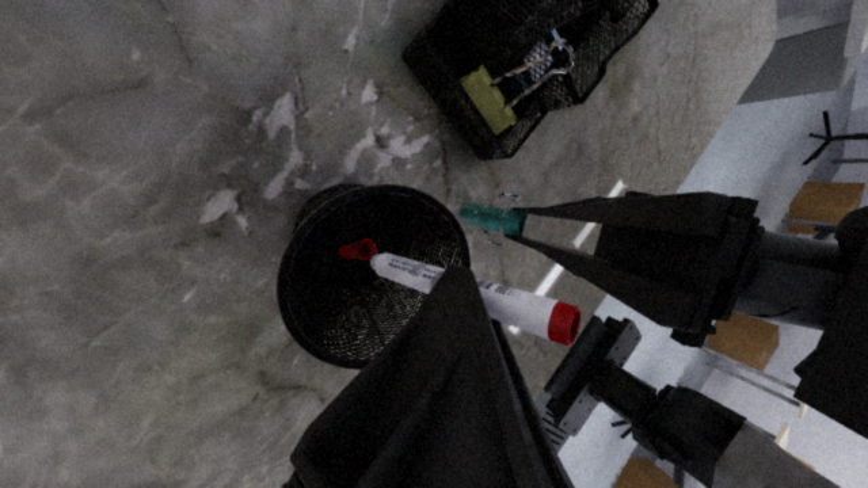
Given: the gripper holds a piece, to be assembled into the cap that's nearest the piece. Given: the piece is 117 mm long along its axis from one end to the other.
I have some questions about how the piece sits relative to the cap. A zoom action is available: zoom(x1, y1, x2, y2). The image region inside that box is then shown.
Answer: zoom(300, 190, 440, 330)
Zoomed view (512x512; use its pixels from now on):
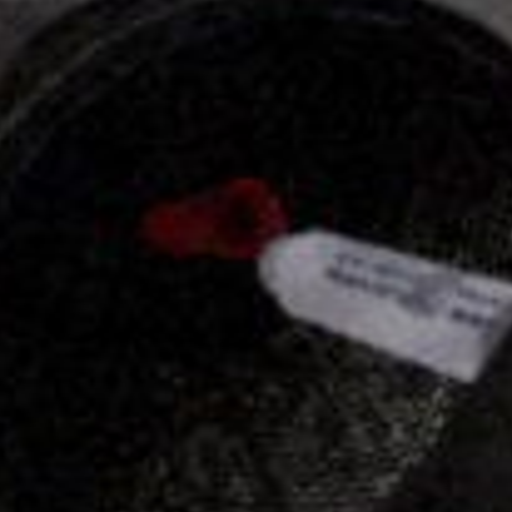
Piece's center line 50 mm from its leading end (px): [465, 325]
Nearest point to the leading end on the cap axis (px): [280, 212]
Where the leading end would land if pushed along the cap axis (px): [225, 259]
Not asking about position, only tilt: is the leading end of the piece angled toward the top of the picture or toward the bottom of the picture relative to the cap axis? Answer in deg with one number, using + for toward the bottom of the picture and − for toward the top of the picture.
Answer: -13
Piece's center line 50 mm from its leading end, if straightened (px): [456, 239]
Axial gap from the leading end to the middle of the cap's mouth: 1.0 cm
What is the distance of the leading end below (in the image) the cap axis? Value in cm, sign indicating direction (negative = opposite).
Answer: 0.7
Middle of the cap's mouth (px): [248, 217]
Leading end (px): [256, 256]
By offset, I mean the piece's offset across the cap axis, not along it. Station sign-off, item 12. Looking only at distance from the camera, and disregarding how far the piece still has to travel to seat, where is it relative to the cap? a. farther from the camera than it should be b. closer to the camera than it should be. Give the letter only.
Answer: b
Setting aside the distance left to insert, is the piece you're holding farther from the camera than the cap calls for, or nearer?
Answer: Nearer
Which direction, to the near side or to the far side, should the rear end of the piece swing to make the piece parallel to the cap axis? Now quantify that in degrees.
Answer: Near side, 1°
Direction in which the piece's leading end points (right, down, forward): [-0.73, -0.14, 0.67]
